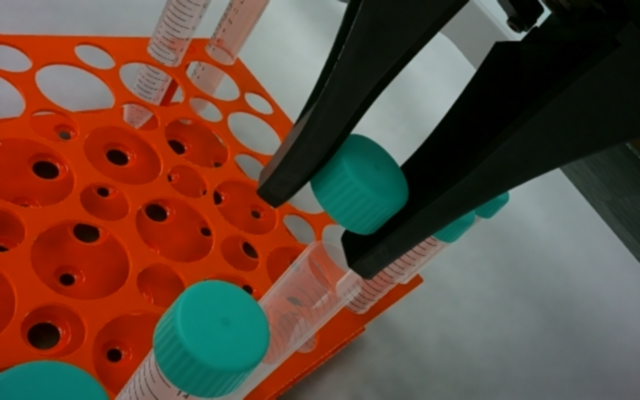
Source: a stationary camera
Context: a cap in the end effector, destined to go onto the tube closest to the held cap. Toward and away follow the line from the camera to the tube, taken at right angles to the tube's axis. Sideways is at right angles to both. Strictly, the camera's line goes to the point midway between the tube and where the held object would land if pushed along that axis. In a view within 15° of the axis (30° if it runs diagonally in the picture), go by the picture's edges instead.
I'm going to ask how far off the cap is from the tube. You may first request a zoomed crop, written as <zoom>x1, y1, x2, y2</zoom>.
<zoom>170, 110, 410, 350</zoom>
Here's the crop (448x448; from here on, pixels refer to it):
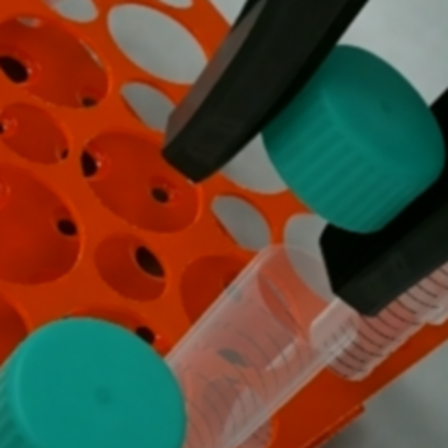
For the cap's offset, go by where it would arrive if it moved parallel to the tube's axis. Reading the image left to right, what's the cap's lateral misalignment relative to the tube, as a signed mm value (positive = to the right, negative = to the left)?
-9.7 mm
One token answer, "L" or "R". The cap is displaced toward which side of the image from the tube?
L
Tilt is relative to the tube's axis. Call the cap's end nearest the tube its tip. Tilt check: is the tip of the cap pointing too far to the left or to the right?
left
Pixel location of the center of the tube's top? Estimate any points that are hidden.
(306, 295)
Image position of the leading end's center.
(328, 159)
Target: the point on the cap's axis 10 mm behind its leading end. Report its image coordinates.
(382, 111)
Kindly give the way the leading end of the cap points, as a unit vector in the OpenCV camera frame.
[-0.61, 0.56, 0.57]
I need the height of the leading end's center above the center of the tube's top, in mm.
18.0 mm
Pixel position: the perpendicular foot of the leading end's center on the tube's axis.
(387, 213)
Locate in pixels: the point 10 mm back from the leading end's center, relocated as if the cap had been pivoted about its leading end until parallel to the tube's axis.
(376, 105)
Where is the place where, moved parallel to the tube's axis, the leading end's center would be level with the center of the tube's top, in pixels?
(252, 245)
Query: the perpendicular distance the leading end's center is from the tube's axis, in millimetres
9.7 mm
